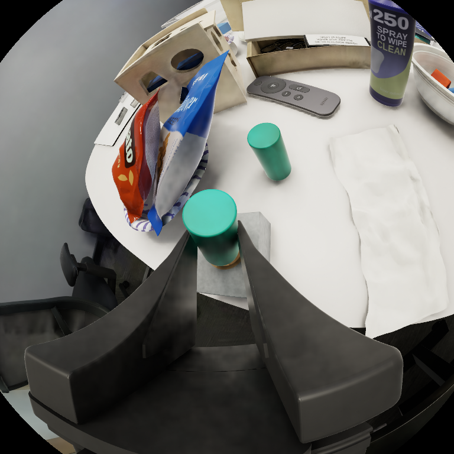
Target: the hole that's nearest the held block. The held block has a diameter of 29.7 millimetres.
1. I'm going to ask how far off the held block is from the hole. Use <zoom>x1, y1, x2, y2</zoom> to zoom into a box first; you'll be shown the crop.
<zoom>120, 160, 270, 310</zoom>
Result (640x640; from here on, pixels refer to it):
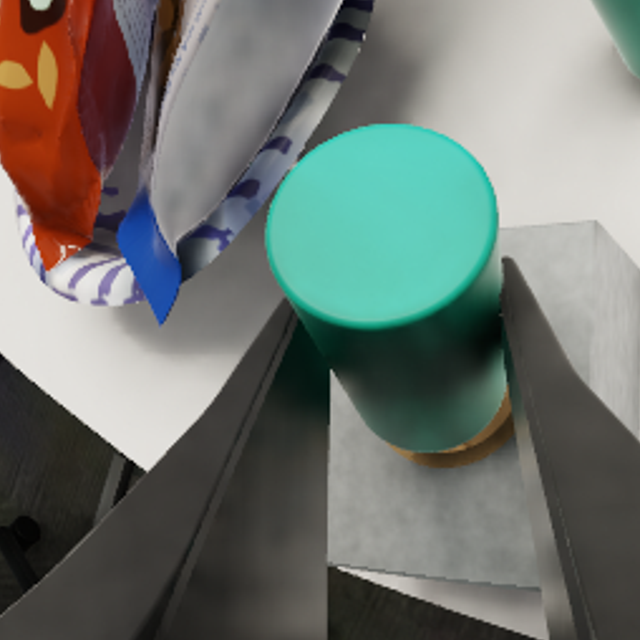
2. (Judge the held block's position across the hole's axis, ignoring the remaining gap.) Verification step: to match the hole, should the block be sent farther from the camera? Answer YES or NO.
YES
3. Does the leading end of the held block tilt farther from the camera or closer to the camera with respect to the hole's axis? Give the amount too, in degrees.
16° farther
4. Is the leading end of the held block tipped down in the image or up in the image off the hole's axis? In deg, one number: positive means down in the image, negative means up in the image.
17
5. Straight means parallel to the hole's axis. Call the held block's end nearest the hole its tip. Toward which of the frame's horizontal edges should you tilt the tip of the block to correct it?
Toward the top edge
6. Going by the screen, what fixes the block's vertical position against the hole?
Bring it higher
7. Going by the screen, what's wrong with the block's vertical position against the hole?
It's low
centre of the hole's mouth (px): (446,369)
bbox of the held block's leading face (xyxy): [352, 306, 507, 454]
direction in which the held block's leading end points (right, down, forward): [0.08, 0.43, 0.90]
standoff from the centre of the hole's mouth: 7.7 mm
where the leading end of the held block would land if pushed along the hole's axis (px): (447,383)
